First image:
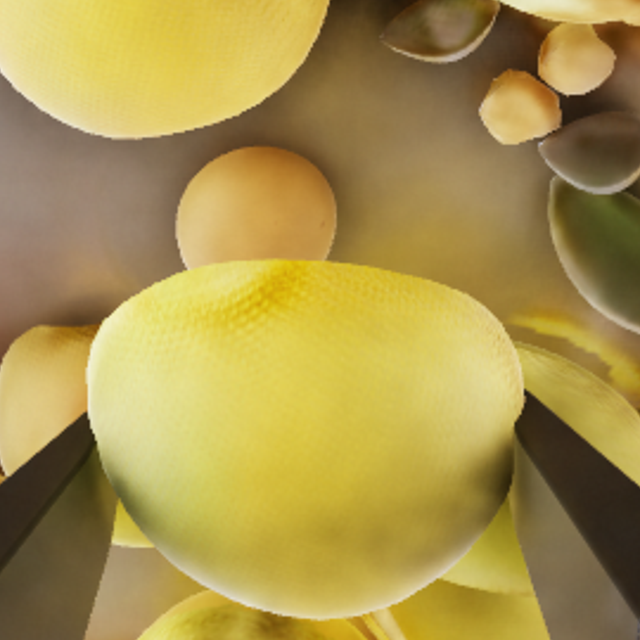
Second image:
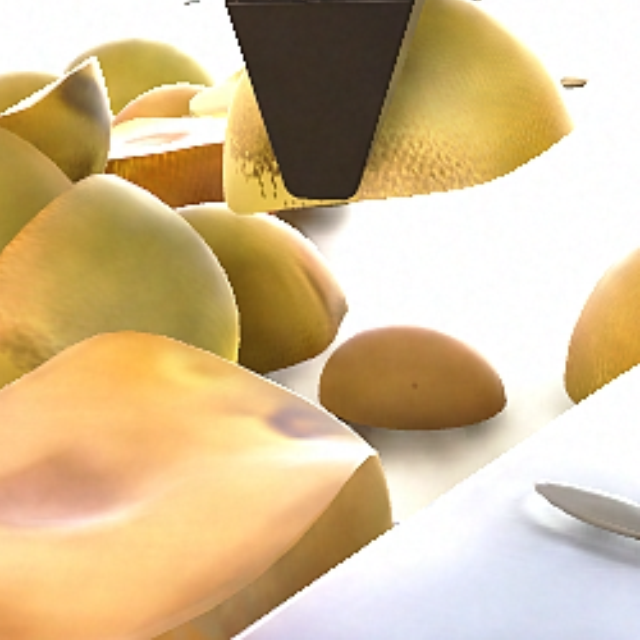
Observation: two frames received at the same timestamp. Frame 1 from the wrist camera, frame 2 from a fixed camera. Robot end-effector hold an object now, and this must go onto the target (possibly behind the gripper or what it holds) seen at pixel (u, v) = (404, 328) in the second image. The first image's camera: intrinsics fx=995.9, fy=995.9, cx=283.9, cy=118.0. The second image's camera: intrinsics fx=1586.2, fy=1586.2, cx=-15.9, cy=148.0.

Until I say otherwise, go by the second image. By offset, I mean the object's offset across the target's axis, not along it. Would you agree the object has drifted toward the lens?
Yes

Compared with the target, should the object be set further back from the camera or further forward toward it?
Further back

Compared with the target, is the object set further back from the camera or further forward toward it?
Further forward

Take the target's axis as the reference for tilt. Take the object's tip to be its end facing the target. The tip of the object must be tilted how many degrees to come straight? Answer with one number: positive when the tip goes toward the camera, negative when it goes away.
-3°

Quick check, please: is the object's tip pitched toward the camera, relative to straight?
Yes

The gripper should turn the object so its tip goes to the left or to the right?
So the tip goes to the left.

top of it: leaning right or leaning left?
left
